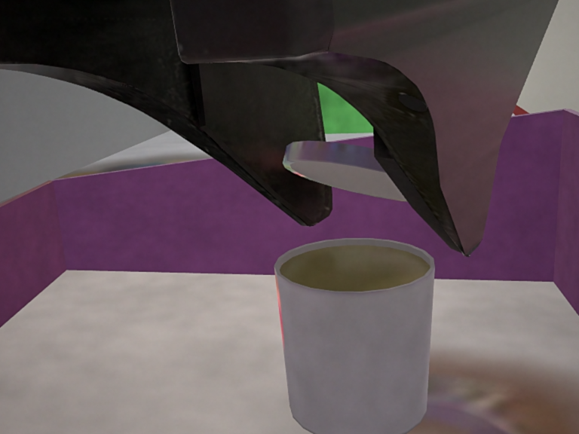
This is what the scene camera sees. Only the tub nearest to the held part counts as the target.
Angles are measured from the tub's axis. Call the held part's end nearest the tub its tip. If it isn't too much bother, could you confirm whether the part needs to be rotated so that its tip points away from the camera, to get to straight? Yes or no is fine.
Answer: Yes

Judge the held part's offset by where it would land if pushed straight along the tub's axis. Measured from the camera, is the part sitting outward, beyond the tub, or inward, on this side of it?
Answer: Outward

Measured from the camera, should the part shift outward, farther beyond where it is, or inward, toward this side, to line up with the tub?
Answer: Inward

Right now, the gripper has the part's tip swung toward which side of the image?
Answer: Left

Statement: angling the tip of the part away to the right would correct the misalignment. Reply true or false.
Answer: true

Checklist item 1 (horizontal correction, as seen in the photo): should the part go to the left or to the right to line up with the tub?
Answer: Left

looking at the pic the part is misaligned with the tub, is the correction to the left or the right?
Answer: to the left

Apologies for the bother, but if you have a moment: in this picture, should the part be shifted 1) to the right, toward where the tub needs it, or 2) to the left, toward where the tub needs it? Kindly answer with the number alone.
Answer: 2
